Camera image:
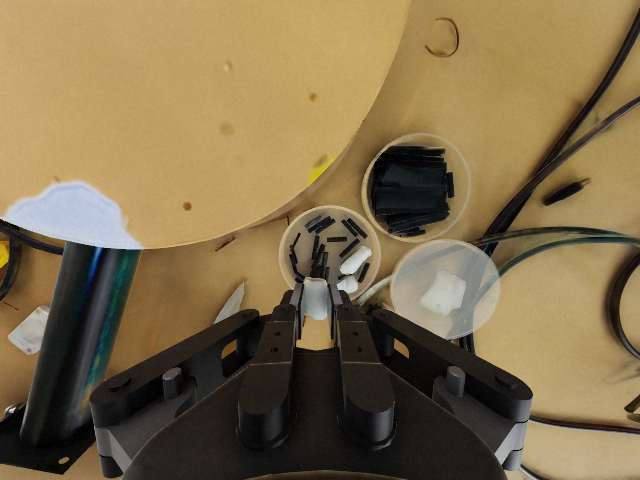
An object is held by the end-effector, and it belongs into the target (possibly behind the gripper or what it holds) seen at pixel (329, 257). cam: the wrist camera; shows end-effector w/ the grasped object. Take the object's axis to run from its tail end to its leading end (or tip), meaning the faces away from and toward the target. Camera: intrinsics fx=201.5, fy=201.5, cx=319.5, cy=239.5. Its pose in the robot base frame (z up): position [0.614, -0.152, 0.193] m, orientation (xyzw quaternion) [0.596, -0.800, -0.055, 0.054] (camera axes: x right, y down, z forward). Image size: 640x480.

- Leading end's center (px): [315, 296]
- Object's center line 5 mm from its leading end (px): [315, 299]
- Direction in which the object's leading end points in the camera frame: [-0.02, -0.15, 0.99]
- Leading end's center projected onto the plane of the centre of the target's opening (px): [315, 283]
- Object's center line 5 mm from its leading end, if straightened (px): [315, 299]
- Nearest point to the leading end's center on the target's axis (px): [332, 266]

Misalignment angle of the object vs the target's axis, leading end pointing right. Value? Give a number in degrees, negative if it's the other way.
-0.1

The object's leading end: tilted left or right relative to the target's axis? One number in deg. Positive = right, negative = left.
-0.1

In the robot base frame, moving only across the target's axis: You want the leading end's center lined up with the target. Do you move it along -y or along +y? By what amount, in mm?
-y, 19.0 mm

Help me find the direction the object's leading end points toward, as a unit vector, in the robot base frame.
[-0.01, 0.00, -1.00]

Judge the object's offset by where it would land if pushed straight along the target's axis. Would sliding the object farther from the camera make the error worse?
Yes

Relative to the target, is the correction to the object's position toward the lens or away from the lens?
Toward the lens

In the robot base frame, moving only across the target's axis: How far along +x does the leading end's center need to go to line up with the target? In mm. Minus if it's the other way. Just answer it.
19.2

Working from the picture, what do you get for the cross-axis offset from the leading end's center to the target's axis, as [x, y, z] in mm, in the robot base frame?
[19.2, -19.0, 0.0]
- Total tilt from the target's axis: 0.3°
